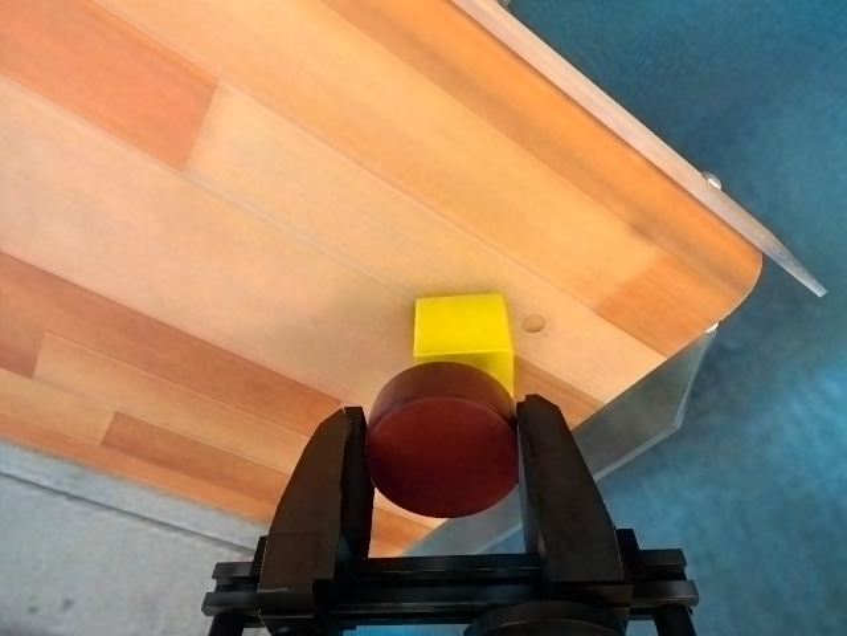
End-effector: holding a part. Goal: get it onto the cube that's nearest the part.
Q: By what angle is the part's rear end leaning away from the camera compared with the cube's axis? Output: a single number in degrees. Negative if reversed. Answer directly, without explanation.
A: -13.4
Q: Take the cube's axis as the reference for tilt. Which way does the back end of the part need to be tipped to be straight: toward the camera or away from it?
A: The back end needs to be tipped away from the camera.
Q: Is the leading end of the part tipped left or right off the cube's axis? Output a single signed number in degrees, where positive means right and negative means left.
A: 0.9
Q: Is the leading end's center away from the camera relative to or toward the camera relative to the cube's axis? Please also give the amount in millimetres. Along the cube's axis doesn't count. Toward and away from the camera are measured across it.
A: toward, 2.1 mm
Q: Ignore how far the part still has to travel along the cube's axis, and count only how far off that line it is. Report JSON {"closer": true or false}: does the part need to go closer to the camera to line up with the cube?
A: {"closer": false}
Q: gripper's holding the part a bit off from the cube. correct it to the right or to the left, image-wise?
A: to the right
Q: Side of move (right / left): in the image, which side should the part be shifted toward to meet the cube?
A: Right
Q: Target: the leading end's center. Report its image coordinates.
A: (444, 422)
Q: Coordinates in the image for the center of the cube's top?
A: (465, 388)
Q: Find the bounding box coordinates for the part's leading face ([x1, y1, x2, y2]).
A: [371, 359, 518, 478]
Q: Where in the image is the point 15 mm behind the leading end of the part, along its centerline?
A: (443, 457)
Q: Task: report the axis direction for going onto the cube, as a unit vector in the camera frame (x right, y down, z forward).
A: [0.02, -0.63, 0.77]
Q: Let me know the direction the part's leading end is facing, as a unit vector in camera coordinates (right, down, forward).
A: [0.05, -0.44, 0.90]
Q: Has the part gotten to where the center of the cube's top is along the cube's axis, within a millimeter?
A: no
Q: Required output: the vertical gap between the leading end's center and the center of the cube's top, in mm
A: 14.9 mm
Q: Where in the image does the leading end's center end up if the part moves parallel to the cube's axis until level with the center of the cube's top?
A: (443, 384)
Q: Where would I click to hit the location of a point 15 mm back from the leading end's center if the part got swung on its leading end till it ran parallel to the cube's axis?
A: (444, 467)
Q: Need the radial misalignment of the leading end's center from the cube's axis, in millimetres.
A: 7.1 mm
